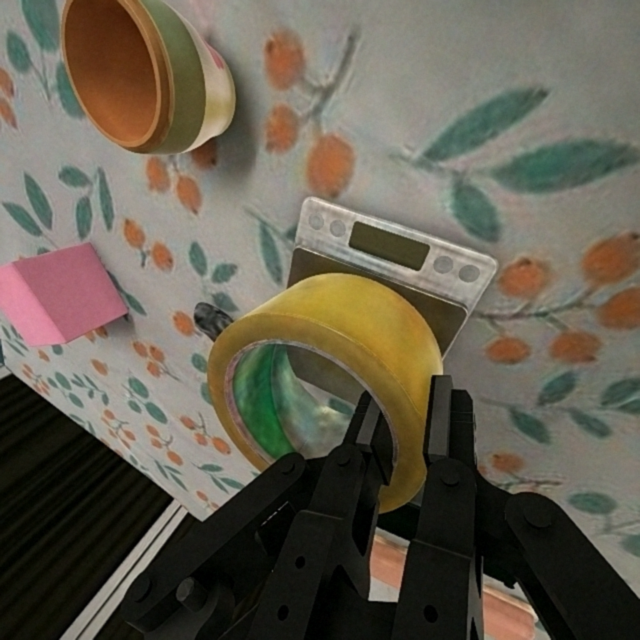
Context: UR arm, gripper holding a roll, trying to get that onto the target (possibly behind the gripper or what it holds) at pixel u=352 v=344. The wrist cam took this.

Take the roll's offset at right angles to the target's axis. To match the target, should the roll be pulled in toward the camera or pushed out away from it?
Pushed out

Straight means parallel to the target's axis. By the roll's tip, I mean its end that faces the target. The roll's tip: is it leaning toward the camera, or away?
away

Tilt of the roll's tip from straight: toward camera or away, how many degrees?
Away, 2°

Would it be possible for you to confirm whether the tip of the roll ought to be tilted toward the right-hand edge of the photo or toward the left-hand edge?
It ought to be tilted toward the left-hand edge.

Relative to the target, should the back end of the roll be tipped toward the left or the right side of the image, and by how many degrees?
Toward the right side, 4 degrees

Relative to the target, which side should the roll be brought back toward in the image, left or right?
Left

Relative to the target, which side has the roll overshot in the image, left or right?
Right

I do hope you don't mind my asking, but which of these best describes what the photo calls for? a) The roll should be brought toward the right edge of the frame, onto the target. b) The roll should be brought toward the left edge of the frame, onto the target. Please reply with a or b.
b
